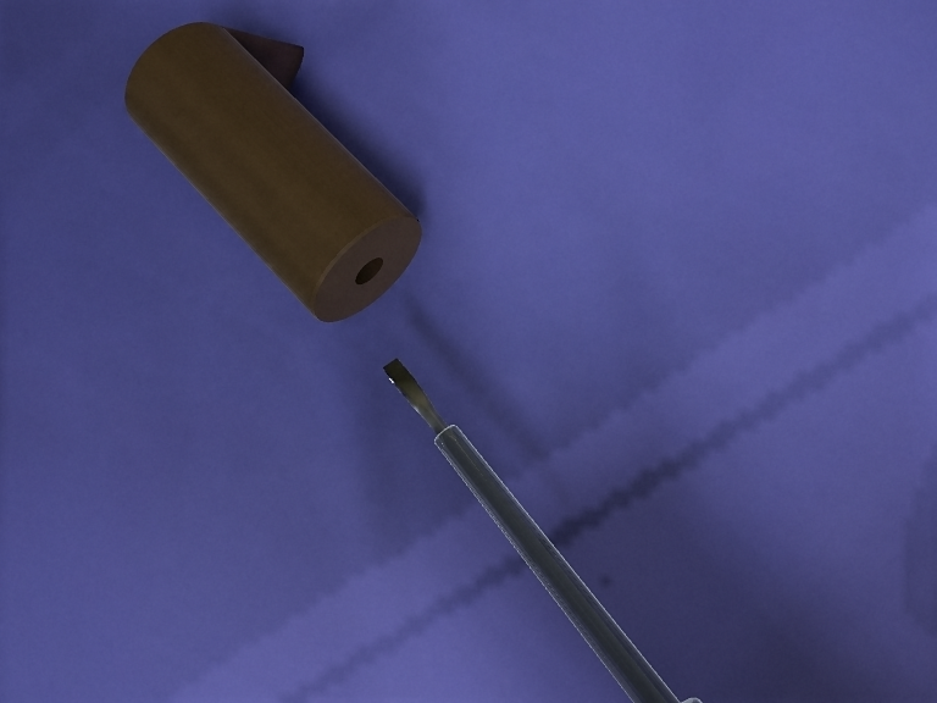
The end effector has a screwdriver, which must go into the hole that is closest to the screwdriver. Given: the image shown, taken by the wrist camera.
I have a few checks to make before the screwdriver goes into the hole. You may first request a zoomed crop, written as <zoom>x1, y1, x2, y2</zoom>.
<zoom>230, 130, 610, 510</zoom>
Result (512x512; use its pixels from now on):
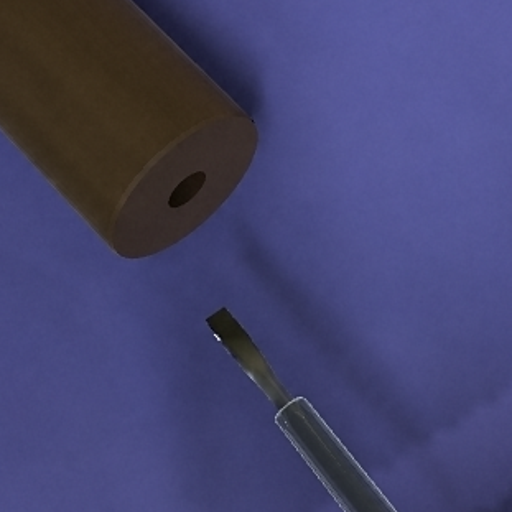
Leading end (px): (214, 313)
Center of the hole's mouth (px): (187, 189)
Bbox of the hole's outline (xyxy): [168, 171, 205, 207]
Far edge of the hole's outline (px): (193, 197)
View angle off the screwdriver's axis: 72°
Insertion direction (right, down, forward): [-0.67, -0.69, 0.27]
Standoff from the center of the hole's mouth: 12.7 mm
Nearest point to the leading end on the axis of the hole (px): (258, 262)
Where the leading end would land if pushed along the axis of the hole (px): (146, 240)
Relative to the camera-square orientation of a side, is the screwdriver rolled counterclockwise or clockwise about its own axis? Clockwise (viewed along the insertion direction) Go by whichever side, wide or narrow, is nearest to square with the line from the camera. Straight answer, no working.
Clockwise
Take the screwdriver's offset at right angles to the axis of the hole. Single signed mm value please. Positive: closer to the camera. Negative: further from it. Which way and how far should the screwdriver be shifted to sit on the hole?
2.6
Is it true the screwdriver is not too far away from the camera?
No
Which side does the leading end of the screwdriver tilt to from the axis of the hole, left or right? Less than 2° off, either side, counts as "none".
Right
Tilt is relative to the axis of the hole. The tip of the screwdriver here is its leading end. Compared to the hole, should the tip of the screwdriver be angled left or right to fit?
Left.
